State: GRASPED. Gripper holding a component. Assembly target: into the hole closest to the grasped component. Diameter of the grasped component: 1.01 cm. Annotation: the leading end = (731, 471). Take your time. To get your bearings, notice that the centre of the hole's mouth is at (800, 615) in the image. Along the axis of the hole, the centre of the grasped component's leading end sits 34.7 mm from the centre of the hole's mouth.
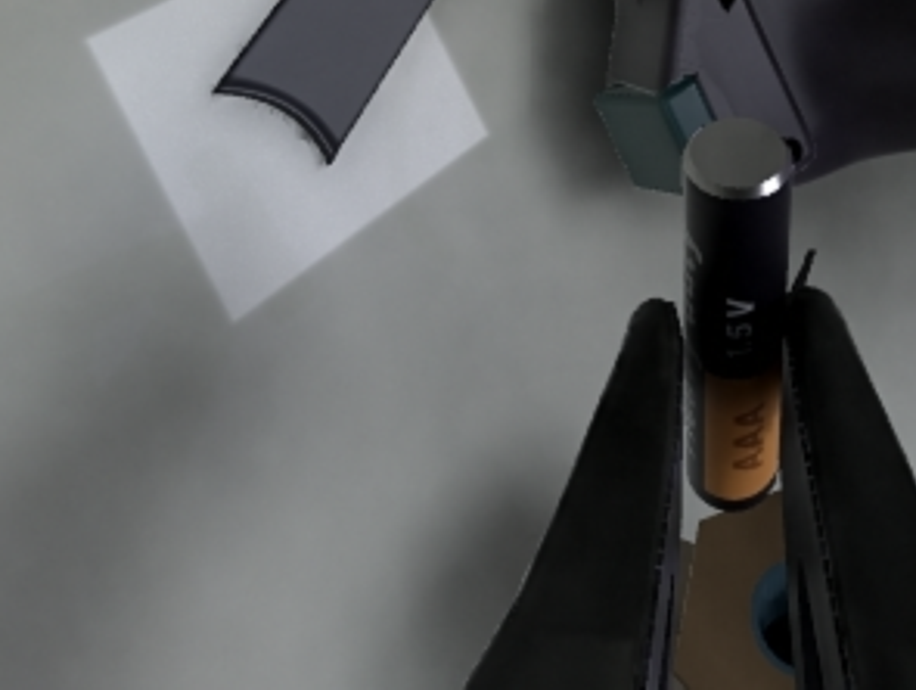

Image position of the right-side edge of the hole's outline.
(843, 620)
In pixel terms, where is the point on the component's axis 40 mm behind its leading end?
(737, 187)
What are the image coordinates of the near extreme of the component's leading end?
(727, 520)
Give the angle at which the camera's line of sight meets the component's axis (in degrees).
32 degrees
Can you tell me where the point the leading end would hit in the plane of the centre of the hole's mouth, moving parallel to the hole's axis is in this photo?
(729, 646)
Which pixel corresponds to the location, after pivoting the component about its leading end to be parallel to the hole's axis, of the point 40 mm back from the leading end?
(734, 197)
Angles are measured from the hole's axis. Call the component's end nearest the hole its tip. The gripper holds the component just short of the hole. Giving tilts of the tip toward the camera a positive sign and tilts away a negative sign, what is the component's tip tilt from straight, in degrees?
+2°
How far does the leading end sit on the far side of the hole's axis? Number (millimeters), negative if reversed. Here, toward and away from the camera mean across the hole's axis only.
-4.0
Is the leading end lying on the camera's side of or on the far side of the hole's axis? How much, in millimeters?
camera's side, 4.0 mm
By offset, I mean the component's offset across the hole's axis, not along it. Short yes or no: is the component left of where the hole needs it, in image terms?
Yes
